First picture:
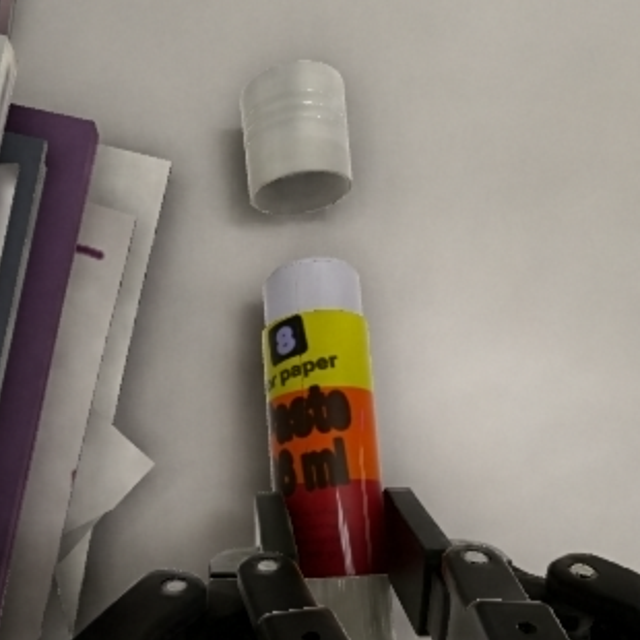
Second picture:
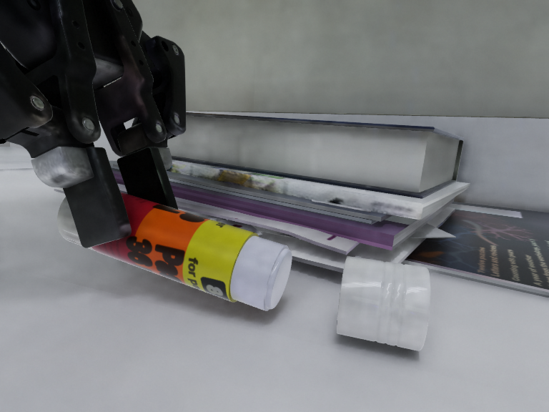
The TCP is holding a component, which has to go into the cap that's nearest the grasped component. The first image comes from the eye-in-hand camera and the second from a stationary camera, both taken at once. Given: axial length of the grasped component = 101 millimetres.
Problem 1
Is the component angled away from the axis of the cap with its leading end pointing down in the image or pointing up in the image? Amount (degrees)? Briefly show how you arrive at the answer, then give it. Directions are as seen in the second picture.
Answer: Leading end at (282, 279)
50 mm back along its center line: (175, 243)
If it were straight, that would be at (171, 260)
The difference has a component of 17.2 px up in the image
At about 2.34 px/mm, that's 17.2 / 2.34 = 7.4 mm
Its tail end leans asin(7.4 / 50) = 9° that way, so its leading end points down in the image
Final answer: Down, 9°
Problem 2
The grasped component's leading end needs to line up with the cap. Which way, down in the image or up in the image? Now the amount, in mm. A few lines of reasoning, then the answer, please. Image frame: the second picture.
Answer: Leading end at (282, 279), cap at (342, 294)
Gap along the axis ≈ 23.9 mm
Pushed straight in, it lands at (342, 290)
Its miss has a component of 4.0 px up in the image
Scale that way ≈ 2.7 px/mm
Offset = 4.0 / 2.7 = 1.5 mm
Final answer: Down, 1.5 mm
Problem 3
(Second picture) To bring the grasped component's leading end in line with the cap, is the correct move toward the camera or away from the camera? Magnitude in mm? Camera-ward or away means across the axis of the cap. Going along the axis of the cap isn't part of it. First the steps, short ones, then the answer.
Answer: The second picture: leading end at (282, 279), cap at (342, 294)
The first picture: leading end at (309, 276), cap at (300, 194)
Let g be the gap along the axis, d the offset away from the second picture's camera, and s the offset downward in the second picture
s ≈ -1.5 mm
In the second picture it looks 23.9 mm out along the axis: 1.0 g - 0.06 d = 23.9
In the first picture it looks 0.4 mm across the axis (right is positive): -0.97 d + 0.23 s = 0.4
Solving: g = 23.9 mm, d = -0.8 mm
Final answer: Away, 0.8 mm
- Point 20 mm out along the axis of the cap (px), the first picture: (307, 264)
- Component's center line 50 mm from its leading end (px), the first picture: (323, 450)
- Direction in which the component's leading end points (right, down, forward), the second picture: [0.92, 0.26, -0.28]
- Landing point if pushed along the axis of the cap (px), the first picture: (301, 191)
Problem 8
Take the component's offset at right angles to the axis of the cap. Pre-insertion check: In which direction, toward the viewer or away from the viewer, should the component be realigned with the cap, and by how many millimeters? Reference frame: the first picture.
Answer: Away from the viewer, 1.6 mm
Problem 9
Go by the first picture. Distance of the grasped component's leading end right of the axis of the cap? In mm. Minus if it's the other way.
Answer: 0.4
